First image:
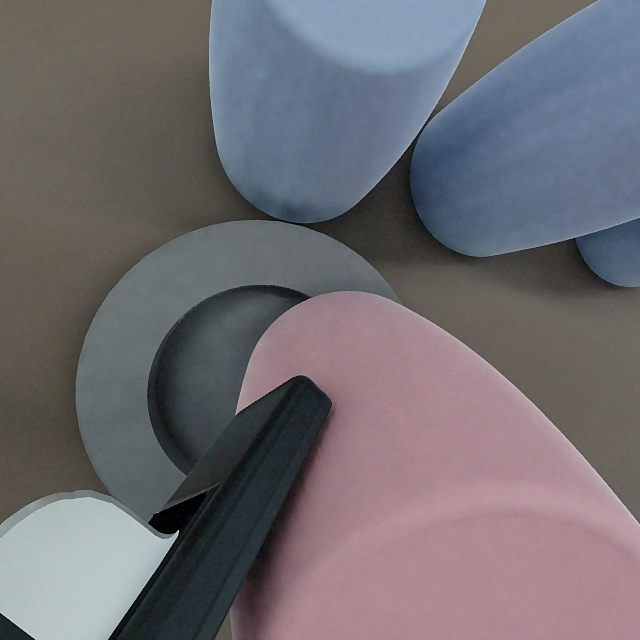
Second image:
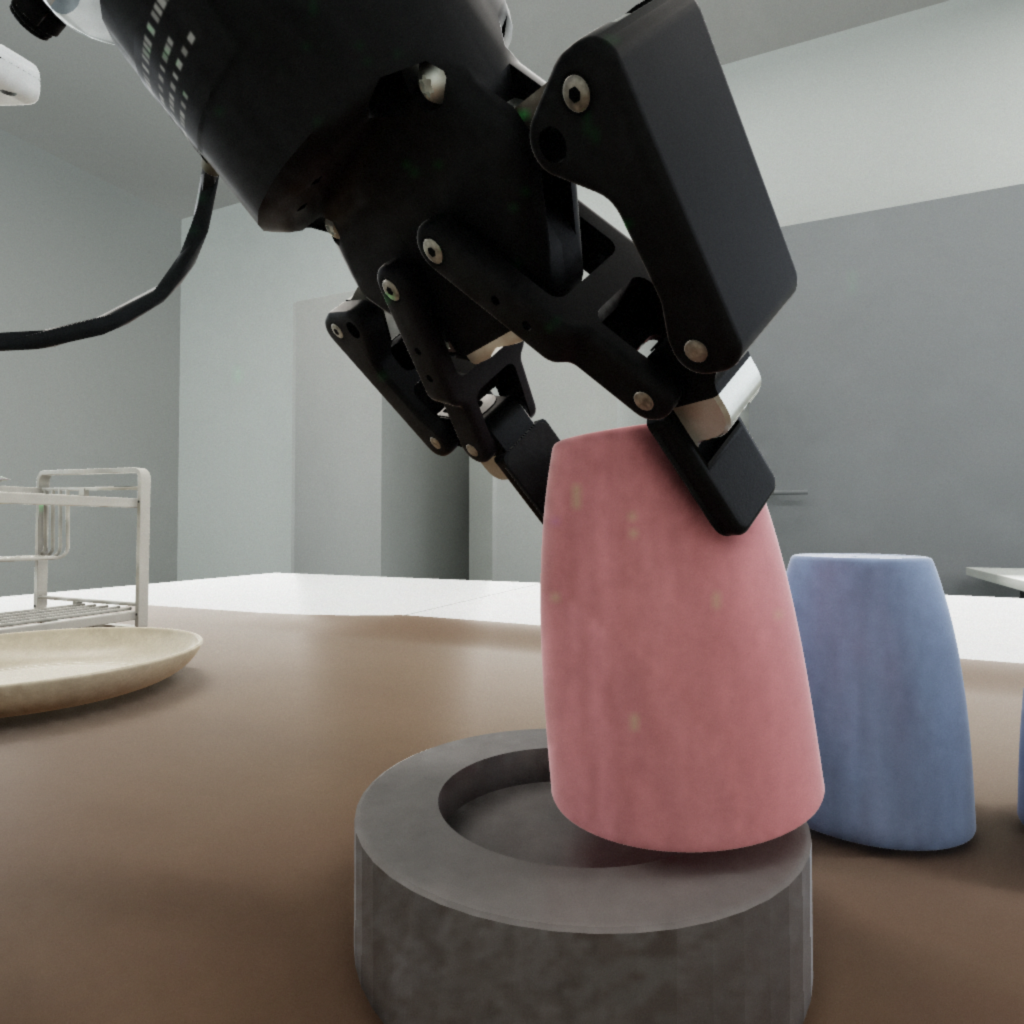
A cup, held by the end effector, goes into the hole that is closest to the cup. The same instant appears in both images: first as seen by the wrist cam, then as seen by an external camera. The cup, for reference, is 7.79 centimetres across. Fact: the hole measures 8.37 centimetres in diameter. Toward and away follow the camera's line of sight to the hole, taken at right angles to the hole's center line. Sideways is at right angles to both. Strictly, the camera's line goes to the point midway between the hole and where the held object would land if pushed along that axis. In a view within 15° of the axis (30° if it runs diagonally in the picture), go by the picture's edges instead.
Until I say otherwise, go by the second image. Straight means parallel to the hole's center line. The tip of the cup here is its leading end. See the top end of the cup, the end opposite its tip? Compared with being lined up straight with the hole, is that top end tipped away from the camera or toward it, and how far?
Toward the camera, 4 degrees.

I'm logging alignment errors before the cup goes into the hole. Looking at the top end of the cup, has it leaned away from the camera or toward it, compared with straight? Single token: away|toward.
toward

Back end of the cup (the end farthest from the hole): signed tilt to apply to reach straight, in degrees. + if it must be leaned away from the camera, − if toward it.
4°

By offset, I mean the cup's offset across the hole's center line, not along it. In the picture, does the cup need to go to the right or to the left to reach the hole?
It needs to go to the left.

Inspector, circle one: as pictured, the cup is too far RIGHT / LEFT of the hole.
Right

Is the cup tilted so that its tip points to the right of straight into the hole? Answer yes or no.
yes
